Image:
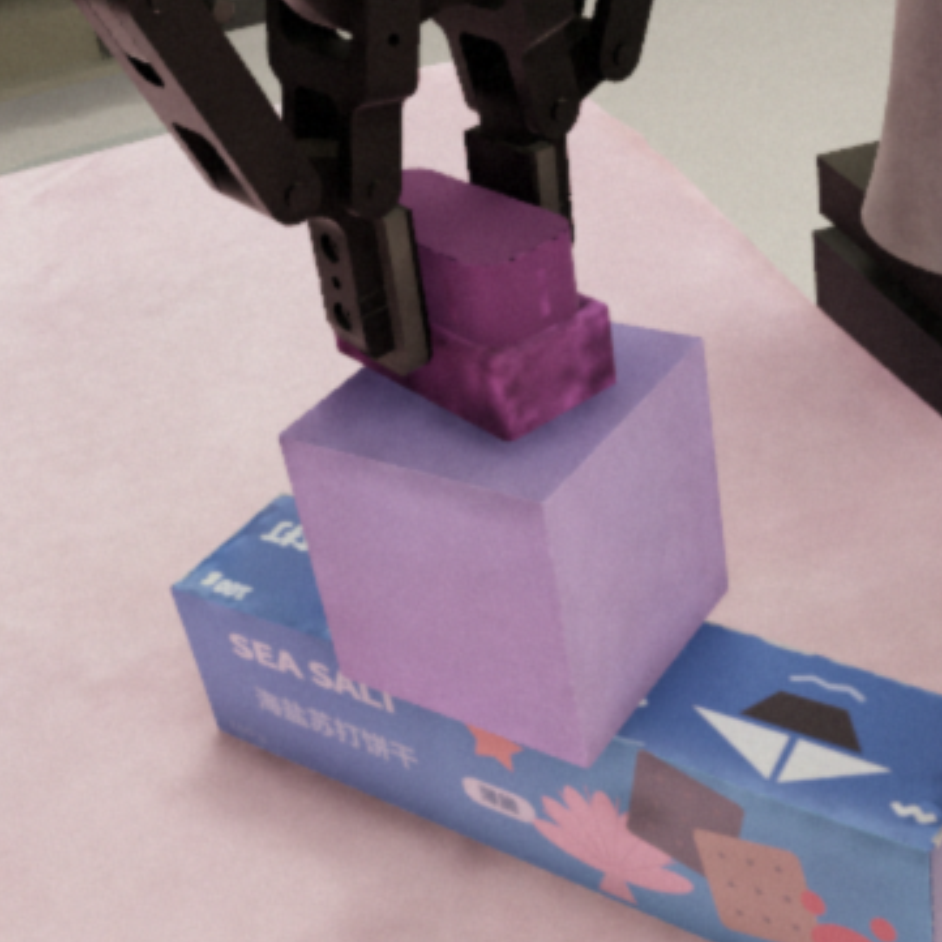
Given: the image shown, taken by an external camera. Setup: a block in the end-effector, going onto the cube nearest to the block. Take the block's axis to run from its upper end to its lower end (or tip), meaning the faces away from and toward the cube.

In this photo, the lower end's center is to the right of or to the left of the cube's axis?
left
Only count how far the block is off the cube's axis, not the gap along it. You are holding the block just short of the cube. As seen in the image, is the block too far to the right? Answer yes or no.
No
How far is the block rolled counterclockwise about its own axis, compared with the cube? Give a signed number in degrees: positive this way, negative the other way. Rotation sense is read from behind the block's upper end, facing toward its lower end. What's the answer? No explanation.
-16.7
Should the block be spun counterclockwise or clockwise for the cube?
Counterclockwise
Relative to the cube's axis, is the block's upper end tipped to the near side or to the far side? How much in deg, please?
1.4° to the near side
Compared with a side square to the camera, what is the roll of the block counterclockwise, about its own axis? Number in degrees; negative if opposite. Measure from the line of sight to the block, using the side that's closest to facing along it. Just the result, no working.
34.7
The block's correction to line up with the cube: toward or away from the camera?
Toward
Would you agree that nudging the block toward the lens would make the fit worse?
No
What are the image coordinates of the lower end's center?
(470, 364)
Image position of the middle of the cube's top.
(492, 383)
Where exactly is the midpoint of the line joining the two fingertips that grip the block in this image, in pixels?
(455, 296)
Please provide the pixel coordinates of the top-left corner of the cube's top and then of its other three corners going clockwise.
(271, 434), (452, 292), (711, 334), (543, 502)
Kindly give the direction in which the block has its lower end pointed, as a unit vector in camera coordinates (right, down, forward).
[0.18, 0.86, 0.48]
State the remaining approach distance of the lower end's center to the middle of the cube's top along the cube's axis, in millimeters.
2.8 mm
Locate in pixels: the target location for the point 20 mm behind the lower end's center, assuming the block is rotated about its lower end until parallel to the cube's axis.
(456, 284)
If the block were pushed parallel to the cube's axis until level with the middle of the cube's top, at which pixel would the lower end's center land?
(472, 375)
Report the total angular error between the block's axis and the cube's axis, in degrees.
1.6
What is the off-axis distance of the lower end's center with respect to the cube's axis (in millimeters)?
6.5
